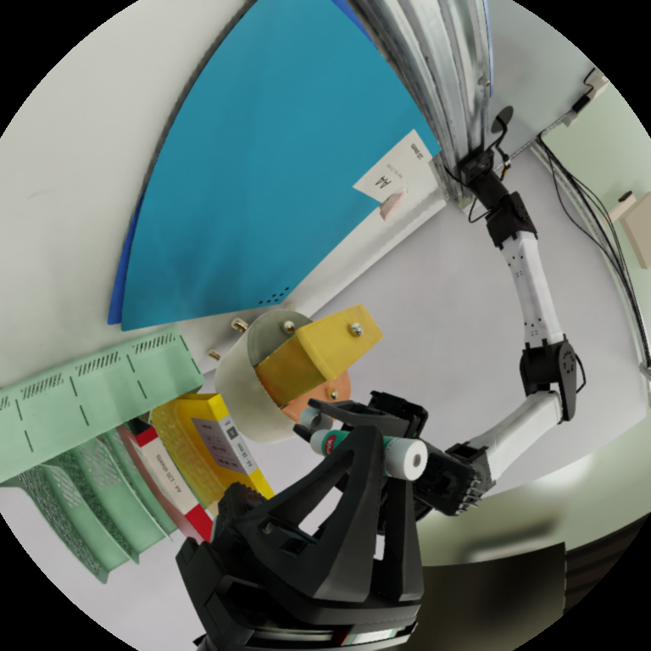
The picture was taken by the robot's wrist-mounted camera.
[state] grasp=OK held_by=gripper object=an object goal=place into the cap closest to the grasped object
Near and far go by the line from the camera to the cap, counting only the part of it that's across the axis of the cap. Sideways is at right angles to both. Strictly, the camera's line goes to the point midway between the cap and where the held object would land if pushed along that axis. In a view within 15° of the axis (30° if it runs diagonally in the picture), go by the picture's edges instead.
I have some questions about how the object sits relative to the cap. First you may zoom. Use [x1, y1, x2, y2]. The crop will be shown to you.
[250, 380, 350, 480]
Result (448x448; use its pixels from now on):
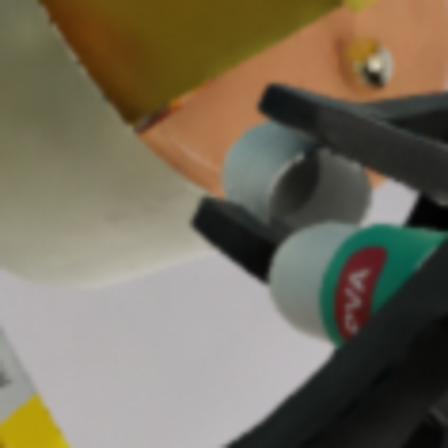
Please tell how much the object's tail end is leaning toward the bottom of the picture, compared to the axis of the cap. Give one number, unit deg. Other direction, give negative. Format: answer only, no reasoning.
-15
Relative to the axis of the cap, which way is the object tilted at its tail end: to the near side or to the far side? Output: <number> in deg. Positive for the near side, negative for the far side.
-1
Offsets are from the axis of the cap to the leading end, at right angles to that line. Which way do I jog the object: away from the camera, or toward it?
away
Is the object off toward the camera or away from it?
toward
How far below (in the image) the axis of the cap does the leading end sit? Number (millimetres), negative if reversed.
9.6
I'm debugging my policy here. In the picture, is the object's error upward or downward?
Downward
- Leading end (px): [311, 276]
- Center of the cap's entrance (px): [318, 205]
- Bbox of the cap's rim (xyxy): [267, 153, 367, 255]
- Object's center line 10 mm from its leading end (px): [351, 286]
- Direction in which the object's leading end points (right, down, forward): [-0.58, 0.22, 0.78]
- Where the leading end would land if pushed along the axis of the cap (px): [263, 236]
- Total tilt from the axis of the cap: 15 deg
